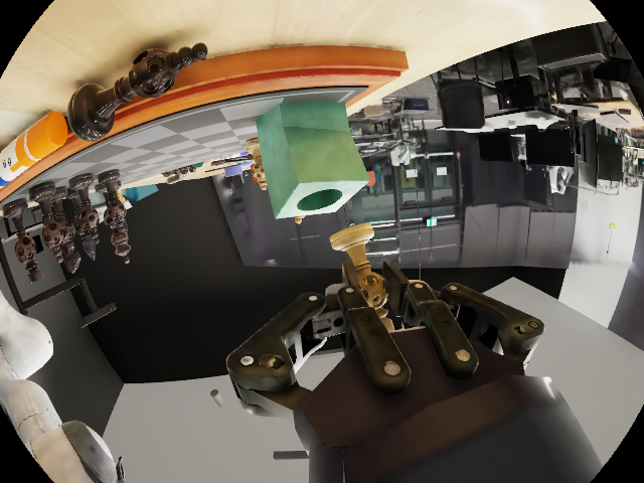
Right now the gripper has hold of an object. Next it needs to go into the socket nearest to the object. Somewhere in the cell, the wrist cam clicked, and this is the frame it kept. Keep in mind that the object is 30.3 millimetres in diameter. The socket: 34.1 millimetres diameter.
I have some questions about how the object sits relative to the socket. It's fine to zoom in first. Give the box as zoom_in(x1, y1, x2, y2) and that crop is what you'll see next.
zoom_in(240, 140, 420, 320)
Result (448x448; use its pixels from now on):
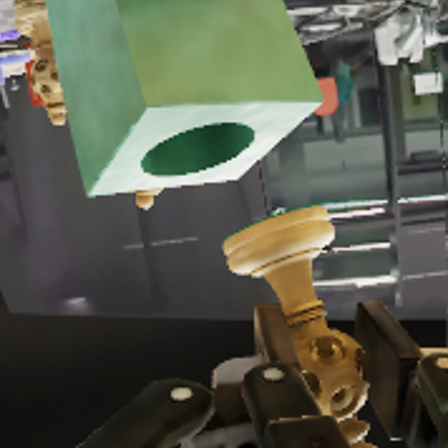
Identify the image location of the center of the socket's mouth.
(198, 151)
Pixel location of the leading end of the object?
(273, 222)
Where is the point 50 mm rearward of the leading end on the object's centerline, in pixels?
(331, 398)
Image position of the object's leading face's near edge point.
(272, 212)
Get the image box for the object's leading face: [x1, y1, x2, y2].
[221, 202, 324, 241]
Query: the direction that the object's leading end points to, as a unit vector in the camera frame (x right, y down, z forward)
[-0.30, -0.94, 0.16]
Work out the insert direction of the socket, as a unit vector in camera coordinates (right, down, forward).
[-0.28, -0.94, 0.21]
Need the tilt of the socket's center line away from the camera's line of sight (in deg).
69°
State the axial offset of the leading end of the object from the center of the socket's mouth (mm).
26.9 mm
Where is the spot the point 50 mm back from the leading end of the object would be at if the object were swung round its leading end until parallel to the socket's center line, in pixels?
(329, 399)
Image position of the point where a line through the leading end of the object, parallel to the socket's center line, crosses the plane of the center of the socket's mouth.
(243, 135)
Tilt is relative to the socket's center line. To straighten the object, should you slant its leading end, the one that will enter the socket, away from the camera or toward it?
away
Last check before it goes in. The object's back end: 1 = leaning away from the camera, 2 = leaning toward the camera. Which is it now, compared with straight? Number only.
1
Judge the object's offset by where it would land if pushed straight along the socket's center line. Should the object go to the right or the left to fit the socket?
It should go to the left.
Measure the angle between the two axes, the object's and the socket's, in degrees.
3°
